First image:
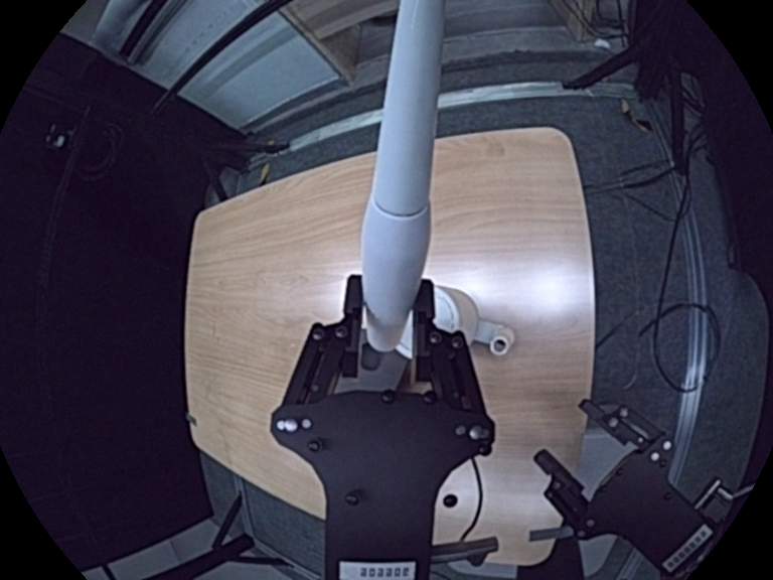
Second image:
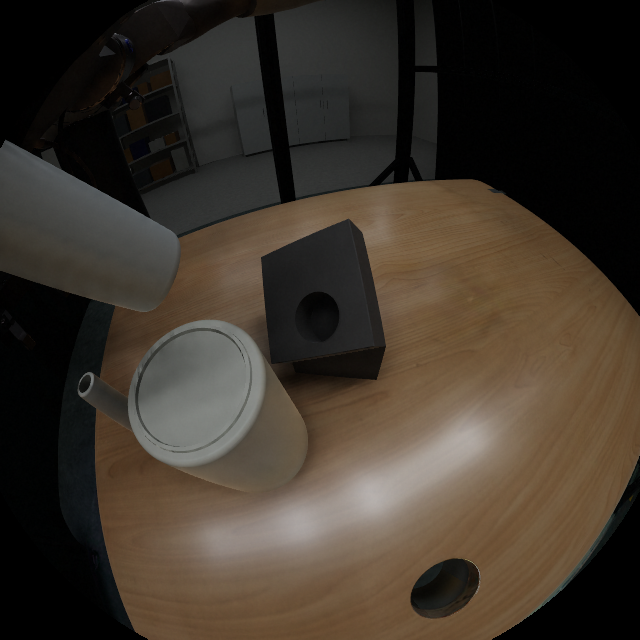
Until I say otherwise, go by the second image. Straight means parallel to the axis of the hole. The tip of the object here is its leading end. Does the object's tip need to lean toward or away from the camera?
It needs to lean toward the camera.

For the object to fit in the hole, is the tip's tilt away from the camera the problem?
Yes

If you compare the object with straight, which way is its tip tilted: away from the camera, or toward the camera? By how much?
Away from the camera, 8 degrees

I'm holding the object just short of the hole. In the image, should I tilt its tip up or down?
Up

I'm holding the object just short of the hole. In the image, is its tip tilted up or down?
Down

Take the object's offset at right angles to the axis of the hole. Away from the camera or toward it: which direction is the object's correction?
Away from the camera.

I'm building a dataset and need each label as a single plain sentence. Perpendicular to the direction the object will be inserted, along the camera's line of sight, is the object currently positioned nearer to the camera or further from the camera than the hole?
It is positioned nearer to the camera.

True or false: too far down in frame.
False

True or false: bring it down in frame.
True

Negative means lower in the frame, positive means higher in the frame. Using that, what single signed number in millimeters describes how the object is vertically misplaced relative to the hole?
+4 mm
